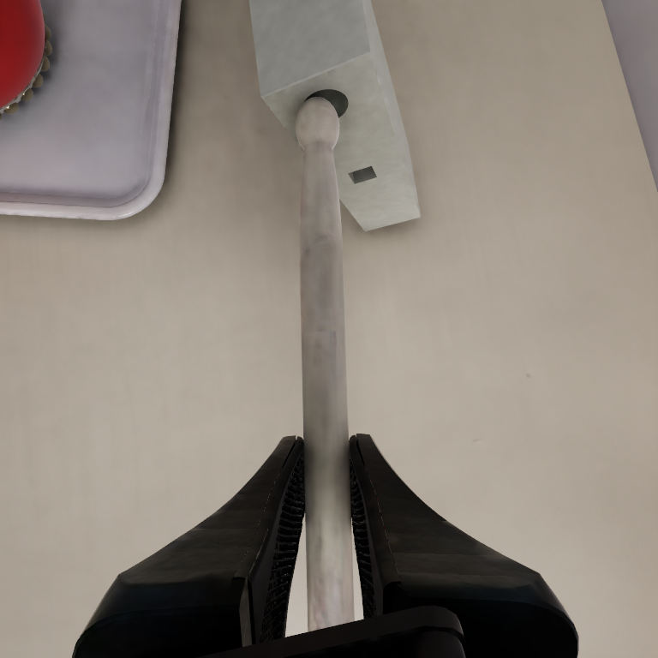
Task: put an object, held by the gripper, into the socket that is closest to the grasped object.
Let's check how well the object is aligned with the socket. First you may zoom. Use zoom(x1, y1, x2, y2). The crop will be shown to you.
zoom(180, 30, 430, 280)
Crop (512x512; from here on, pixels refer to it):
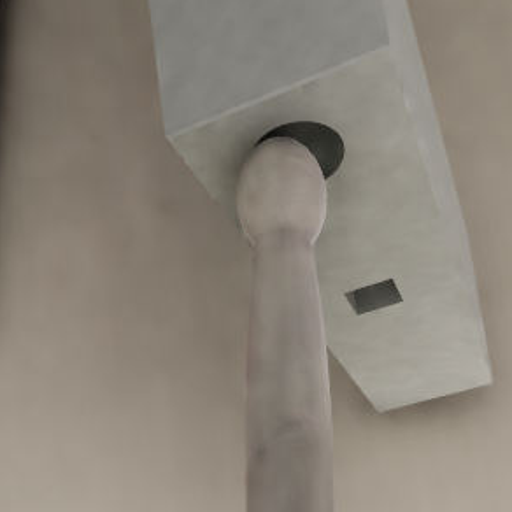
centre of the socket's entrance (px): (297, 157)
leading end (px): (280, 144)
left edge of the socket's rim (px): (249, 166)
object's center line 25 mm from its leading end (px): (284, 290)
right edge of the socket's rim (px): (344, 149)
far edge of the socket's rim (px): (301, 189)
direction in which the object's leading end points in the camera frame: [-0.03, -1.00, 0.08]
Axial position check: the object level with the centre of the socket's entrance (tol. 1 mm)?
yes
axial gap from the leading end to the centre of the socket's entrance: 1 mm
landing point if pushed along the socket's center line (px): (280, 141)
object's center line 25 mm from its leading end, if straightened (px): (300, 285)
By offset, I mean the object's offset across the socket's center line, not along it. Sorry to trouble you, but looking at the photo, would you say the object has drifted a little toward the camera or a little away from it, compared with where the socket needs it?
toward
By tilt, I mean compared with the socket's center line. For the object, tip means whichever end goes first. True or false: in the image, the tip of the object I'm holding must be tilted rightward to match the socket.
False
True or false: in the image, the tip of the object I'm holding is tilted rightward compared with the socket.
True
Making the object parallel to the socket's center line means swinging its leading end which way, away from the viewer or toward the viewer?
away
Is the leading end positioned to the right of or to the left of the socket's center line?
left
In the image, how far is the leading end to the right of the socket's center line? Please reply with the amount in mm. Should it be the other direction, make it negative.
-2
